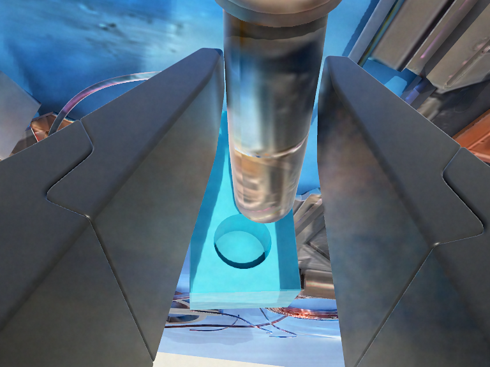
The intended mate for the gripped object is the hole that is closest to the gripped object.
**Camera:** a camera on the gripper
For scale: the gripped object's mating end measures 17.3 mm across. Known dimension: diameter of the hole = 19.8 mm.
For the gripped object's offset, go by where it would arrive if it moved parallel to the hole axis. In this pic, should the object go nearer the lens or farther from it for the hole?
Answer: Nearer
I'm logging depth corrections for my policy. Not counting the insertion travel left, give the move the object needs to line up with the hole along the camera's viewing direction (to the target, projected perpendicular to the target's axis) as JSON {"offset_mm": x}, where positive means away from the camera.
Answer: {"offset_mm": -3.3}
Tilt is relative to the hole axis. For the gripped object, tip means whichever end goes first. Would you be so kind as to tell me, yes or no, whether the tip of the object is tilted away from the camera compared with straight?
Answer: Yes
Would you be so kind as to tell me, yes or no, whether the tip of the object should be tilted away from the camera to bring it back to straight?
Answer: No
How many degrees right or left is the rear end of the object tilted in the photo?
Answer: 5° left.
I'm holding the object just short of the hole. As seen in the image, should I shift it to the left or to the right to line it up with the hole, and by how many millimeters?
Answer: To the left, 2.7 mm
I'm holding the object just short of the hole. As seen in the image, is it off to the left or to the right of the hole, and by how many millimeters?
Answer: To the right, 2.7 mm
